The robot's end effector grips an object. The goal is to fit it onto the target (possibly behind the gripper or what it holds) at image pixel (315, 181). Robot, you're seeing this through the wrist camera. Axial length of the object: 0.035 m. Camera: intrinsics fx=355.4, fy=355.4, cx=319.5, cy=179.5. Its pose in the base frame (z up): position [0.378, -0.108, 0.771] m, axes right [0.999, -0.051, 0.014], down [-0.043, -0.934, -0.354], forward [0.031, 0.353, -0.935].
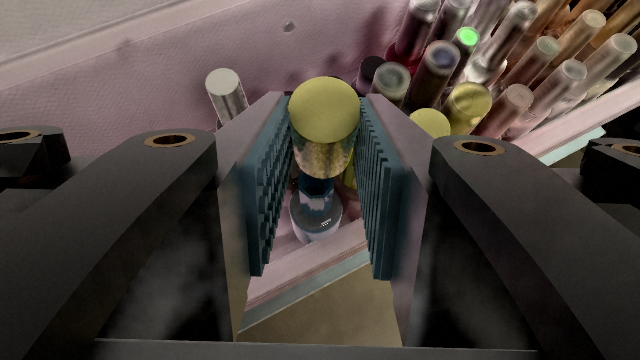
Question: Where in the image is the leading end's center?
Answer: [322, 151]
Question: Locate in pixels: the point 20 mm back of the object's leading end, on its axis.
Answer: [323, 130]
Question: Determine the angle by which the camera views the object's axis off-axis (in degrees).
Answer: 20
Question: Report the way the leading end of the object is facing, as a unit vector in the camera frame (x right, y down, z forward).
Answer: [-0.01, 0.26, 0.96]
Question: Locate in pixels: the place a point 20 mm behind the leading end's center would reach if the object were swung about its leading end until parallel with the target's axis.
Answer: [324, 124]
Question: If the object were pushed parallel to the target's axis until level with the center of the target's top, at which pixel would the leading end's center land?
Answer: [321, 175]
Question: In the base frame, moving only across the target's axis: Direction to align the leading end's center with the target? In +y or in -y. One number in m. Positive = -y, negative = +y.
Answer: 0.003
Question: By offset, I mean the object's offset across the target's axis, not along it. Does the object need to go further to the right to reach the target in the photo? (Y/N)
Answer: N
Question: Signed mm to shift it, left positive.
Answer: 2 mm
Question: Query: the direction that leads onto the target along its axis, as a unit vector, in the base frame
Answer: [0.00, 0.00, -1.00]
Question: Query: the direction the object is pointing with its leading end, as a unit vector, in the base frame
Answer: [0.01, 0.10, -1.00]
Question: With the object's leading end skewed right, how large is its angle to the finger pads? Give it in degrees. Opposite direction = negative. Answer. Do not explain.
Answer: -1
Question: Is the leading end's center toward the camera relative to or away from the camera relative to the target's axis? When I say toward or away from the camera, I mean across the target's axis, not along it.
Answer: away
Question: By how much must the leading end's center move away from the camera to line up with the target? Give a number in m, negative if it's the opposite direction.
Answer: -0.003
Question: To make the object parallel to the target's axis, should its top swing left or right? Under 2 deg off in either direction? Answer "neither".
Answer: neither
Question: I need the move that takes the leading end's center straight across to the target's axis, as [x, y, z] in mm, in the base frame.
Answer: [-2.7, -2.6, 0.0]
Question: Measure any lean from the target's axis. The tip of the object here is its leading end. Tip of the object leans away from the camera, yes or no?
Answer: Yes
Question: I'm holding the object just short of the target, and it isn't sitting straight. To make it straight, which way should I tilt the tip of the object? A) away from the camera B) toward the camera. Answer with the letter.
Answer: B
